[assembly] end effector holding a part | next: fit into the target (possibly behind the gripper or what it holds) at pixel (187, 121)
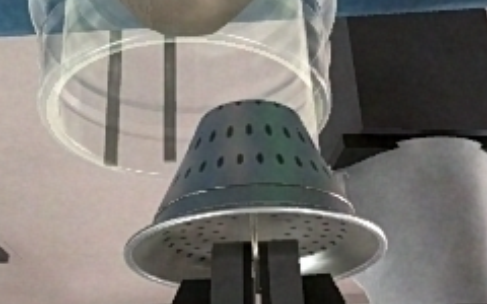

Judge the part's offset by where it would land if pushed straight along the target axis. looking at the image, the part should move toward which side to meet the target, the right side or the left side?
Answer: the left side
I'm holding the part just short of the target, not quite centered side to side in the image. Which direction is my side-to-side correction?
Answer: Leftward.
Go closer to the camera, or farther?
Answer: Closer.
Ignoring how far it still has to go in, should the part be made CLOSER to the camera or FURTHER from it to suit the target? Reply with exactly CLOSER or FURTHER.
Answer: CLOSER
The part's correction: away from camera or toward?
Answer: Toward the camera.
